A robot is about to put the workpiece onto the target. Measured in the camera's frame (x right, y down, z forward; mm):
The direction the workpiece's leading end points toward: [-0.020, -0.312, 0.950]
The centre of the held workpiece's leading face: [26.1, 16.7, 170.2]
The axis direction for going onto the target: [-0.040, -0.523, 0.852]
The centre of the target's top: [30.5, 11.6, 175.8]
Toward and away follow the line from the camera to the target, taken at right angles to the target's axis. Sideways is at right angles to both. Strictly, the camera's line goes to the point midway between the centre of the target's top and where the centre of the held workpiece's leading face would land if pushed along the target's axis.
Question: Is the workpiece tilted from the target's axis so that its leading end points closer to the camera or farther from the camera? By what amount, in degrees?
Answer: farther, 13°

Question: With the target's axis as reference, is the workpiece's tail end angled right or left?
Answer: right

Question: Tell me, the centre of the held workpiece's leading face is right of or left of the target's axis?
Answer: left
